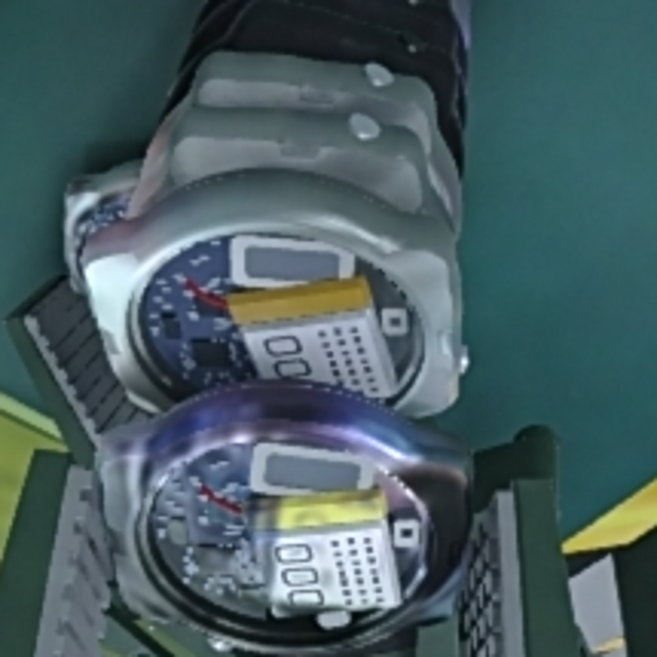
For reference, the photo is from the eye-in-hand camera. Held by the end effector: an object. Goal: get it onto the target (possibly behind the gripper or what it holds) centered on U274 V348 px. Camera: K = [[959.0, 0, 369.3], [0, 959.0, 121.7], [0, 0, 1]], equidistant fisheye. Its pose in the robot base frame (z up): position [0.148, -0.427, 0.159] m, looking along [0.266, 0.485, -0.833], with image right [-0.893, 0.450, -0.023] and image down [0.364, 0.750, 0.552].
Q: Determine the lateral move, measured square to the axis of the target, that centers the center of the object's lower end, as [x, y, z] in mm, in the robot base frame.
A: [-7.6, -18.2, 0.0]
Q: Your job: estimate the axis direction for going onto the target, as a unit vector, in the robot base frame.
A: [0.00, 0.00, -1.00]
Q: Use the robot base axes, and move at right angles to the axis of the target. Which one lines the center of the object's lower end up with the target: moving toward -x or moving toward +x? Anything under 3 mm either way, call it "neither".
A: -x
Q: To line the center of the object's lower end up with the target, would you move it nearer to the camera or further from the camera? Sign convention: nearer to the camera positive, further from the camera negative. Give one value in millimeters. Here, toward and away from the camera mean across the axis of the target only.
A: 19
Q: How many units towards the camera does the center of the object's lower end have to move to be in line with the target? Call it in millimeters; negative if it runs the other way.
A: 19
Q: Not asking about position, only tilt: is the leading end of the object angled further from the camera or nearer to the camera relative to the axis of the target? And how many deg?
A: further, 14°
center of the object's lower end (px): [288, 504]
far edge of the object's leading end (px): [276, 607]
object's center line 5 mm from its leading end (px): [286, 530]
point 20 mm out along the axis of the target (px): [257, 478]
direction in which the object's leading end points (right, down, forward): [-0.02, -0.34, 0.94]
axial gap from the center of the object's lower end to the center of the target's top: 10 mm
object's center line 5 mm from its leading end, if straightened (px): [285, 535]
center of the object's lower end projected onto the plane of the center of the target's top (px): [294, 444]
